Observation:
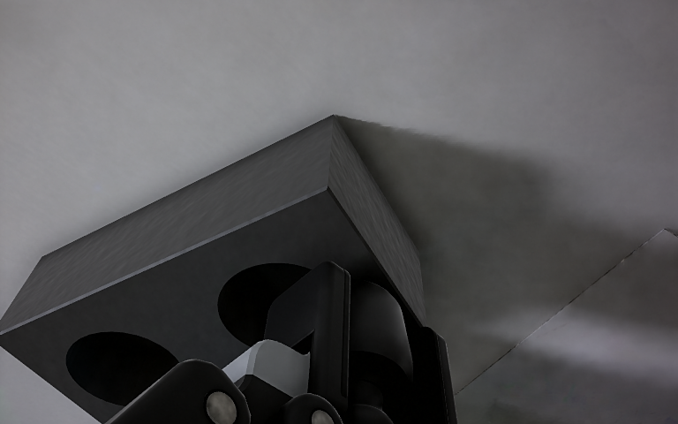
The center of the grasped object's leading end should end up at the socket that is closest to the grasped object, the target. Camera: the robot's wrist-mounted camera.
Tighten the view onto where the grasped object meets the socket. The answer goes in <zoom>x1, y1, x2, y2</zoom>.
<zoom>120, 14, 530, 424</zoom>
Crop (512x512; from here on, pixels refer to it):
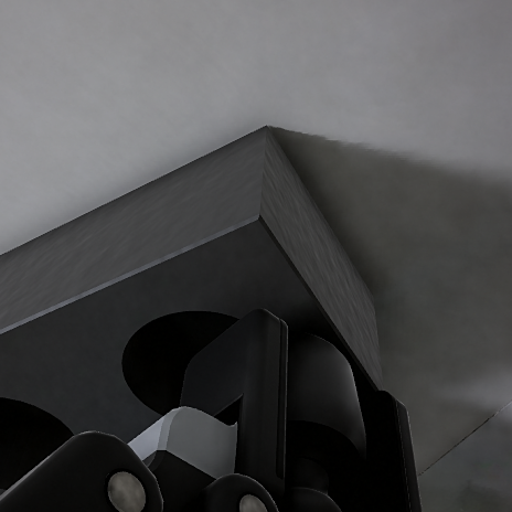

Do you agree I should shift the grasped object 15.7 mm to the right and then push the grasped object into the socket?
No. That move goes the wrong way. Swing the grasped object's tail end 4.1° to the left and 5.3° further from the camera, pivoting on its leading end. Move the grasped object 15.7 mm to the left. Then guide it straight in.

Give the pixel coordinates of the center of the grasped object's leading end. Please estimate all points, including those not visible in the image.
(282, 383)

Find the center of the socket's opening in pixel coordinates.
(203, 372)

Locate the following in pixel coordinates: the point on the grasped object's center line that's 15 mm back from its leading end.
(287, 440)

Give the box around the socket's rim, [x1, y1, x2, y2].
[122, 311, 285, 425]

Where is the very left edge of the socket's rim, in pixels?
(121, 365)

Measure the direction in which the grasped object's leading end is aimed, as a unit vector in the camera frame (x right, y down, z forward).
[-0.05, -0.53, 0.85]

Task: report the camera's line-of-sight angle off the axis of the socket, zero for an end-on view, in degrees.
46.7

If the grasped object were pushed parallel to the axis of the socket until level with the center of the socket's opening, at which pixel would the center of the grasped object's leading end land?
(282, 372)
